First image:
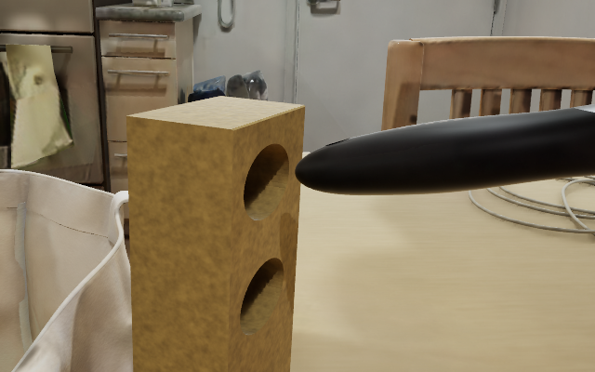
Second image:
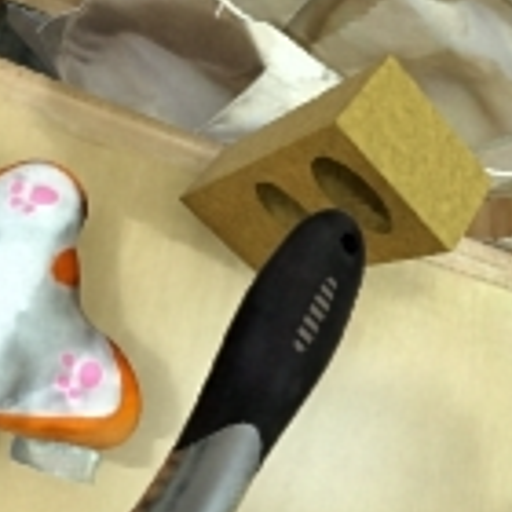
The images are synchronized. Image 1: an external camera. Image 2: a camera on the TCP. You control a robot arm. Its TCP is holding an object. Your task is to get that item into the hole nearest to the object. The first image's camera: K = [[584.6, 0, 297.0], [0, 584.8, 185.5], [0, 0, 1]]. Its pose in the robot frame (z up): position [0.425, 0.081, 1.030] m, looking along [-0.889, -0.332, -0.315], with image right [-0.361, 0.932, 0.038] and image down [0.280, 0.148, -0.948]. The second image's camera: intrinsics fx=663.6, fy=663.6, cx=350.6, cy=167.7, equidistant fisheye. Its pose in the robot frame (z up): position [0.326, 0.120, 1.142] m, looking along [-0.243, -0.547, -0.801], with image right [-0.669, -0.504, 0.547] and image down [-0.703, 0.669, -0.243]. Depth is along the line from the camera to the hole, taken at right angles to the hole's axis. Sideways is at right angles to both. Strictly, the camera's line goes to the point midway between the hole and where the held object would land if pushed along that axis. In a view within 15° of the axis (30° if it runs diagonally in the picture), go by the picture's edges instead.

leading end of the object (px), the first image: [296, 172]
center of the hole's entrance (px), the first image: [268, 181]
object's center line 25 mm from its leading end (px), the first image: [377, 163]
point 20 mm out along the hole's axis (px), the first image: [330, 191]
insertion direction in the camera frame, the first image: [-0.93, -0.15, 0.33]
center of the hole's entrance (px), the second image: [351, 196]
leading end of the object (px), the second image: [348, 218]
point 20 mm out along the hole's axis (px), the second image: [317, 243]
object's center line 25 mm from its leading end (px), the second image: [317, 277]
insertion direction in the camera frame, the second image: [0.50, -0.67, 0.55]
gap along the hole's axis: 8.4 mm
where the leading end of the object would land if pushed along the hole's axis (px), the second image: [362, 198]
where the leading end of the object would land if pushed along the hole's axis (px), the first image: [271, 168]
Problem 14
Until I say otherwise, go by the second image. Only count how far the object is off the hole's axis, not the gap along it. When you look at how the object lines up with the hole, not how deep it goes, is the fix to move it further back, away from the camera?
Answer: Yes
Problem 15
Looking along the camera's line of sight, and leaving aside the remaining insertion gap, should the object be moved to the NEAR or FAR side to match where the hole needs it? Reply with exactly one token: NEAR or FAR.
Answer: FAR
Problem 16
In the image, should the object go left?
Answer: Yes
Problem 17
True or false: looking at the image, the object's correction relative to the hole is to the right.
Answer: False
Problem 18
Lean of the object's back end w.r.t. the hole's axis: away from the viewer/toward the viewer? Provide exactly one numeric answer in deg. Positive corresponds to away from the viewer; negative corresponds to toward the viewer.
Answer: -12.9
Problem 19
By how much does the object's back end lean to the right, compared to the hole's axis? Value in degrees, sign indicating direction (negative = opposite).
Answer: 5.6
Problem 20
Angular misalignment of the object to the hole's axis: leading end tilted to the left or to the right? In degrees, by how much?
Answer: 5.6° left
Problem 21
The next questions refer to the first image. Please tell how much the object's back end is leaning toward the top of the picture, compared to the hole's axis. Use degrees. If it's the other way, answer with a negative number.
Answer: 13.6
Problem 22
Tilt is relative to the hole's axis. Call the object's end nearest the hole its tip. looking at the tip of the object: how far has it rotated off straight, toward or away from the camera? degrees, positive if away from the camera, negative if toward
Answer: +3.5°
